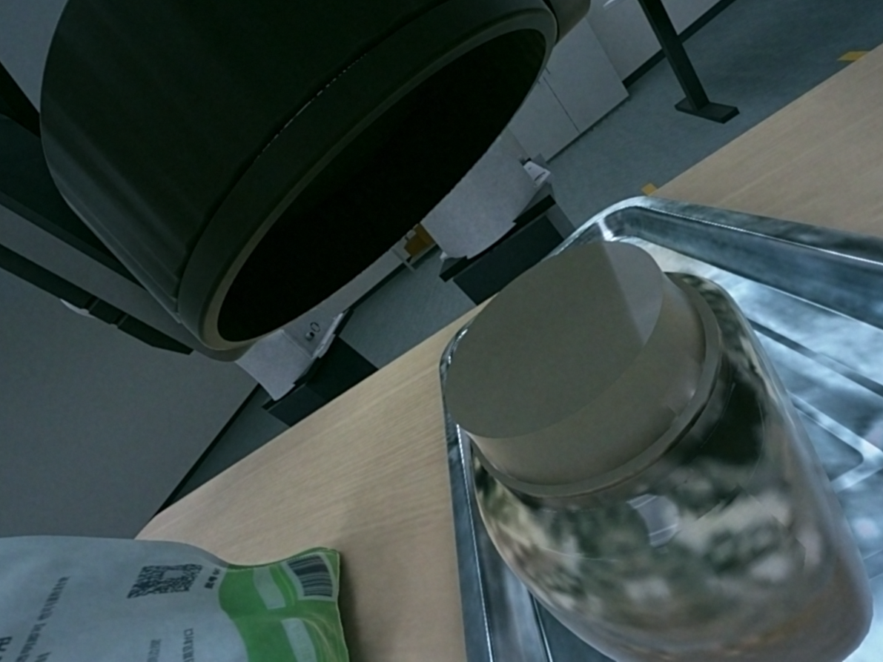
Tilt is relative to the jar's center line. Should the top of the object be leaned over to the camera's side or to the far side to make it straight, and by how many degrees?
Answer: To the camera's side, 14 degrees.

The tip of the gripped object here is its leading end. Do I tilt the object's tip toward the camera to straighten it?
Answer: No.

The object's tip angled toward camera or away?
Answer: toward

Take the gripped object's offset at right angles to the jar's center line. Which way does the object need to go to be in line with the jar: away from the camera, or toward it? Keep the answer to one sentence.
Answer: It needs to go away from the camera.

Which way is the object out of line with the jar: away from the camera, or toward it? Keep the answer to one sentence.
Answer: It is out of line toward the camera.

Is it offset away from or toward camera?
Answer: Toward
